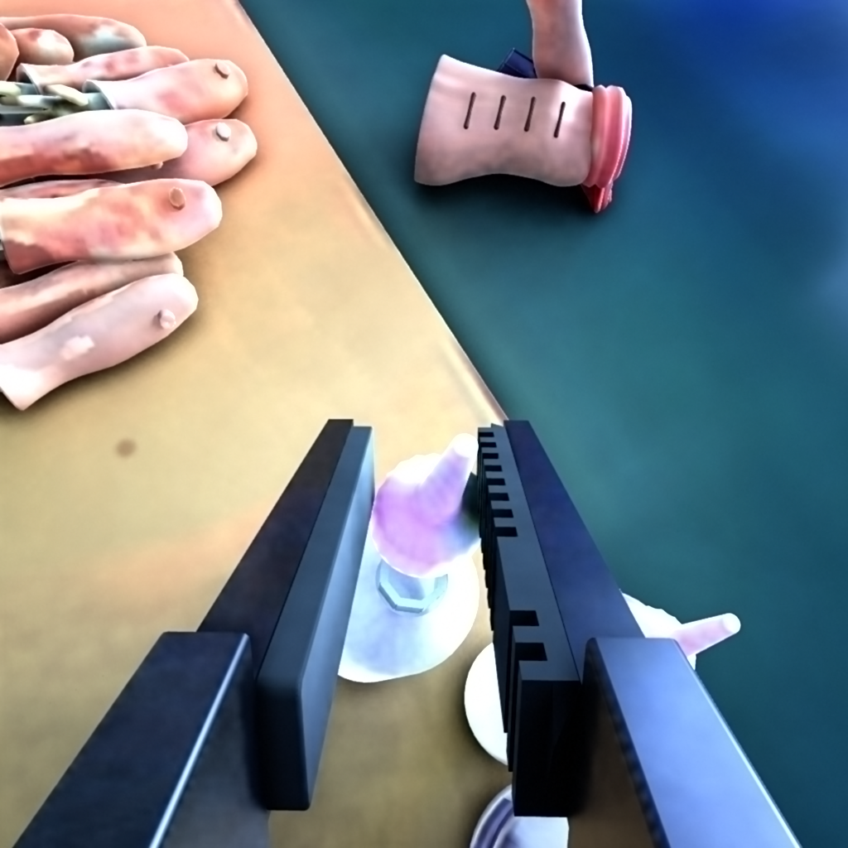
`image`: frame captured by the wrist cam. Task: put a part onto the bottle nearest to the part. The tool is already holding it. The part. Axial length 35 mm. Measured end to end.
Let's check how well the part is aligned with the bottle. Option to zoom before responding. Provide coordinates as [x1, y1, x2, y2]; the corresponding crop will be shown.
[300, 380, 560, 640]
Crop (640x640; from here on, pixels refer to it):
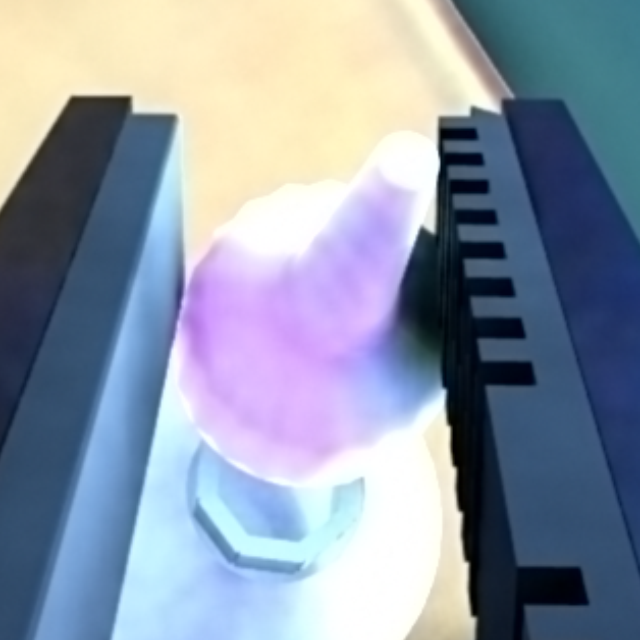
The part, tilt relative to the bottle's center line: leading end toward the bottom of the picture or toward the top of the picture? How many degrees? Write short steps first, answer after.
Leading end at [303, 356]
30 mm back along its center line: [379, 194]
If it were straight, that would be at [370, 185]
The difference has a component of 7.9 px toward the bottom of the picture
At about 20.35 px/mm, that's 7.9 / 20.35 = 0.4 mm
Its upper end leans asin(0.4 / 30) = 1° that way, so its leading end points toward the top of the picture
Answer: 1 degree up
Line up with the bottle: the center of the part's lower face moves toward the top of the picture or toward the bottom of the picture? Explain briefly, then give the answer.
Leading end at [303, 356], bottle at [280, 476]
Gap along the axis ≈ 22.8 mm
Pushed straight on, it lands at [272, 436]
Its miss has a component of 40.5 px toward the top of the picture
Scale that way ≈ 13.38 px/mm
Offset = 40.5 / 13.38 = 3.0 mm
Answer: down
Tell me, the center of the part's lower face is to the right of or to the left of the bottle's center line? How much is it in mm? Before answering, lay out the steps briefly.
Leading end at [303, 356], bottle at [280, 476]
Gap along the axis ≈ 22.8 mm
Pushed straight on, it lands at [272, 436]
Its miss has a component of 7.7 px left
Scale that way ≈ 13.32 px/mm
Offset = 7.7 / 13.32 = 0.6 mm
Answer: 0.6 mm left
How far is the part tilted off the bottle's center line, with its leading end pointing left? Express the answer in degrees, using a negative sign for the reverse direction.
+1
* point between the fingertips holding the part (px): [315, 202]
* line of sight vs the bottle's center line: 12 degrees
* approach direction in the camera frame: [-0.10, 0.40, 0.91]
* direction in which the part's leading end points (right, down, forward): [-0.12, 0.39, 0.91]
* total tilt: 1 degree
